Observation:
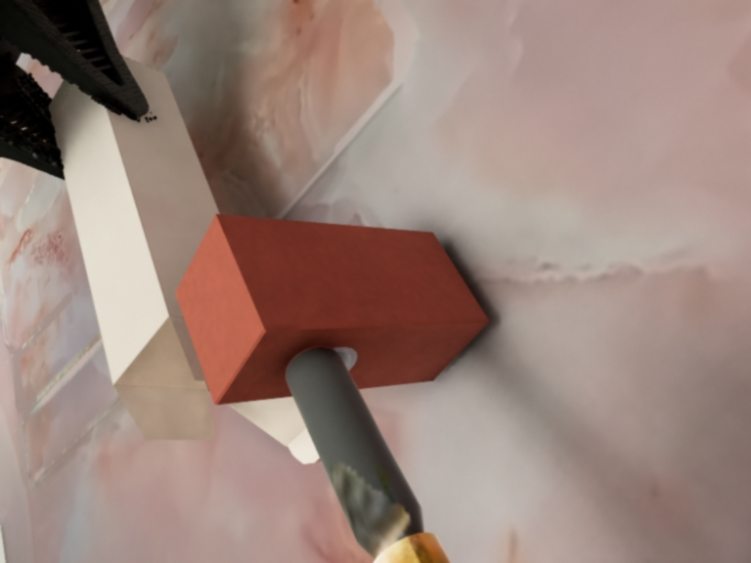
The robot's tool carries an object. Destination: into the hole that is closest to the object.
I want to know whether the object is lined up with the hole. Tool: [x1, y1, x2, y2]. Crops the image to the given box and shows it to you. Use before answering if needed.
[160, 213, 510, 563]
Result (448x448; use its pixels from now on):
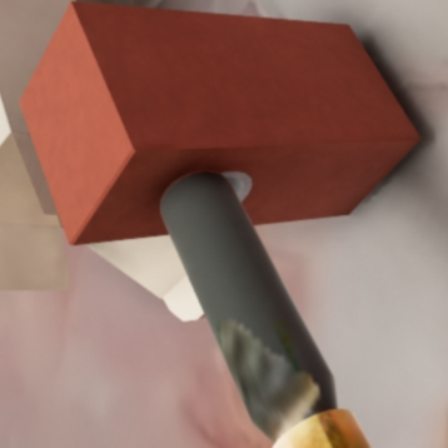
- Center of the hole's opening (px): (208, 200)
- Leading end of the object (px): (194, 196)
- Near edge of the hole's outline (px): (200, 184)
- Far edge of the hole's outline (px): (214, 215)
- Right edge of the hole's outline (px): (243, 183)
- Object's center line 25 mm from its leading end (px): (237, 285)
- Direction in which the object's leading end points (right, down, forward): [-0.40, -0.62, 0.67]
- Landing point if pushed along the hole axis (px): (189, 186)
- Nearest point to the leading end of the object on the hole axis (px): (212, 209)

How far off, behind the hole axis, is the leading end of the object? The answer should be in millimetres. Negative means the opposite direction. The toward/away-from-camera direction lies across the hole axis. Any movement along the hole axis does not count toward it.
-10

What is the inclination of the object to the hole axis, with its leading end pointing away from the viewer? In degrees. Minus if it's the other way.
12

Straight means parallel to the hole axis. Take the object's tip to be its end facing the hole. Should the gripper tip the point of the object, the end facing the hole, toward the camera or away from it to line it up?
Toward the camera
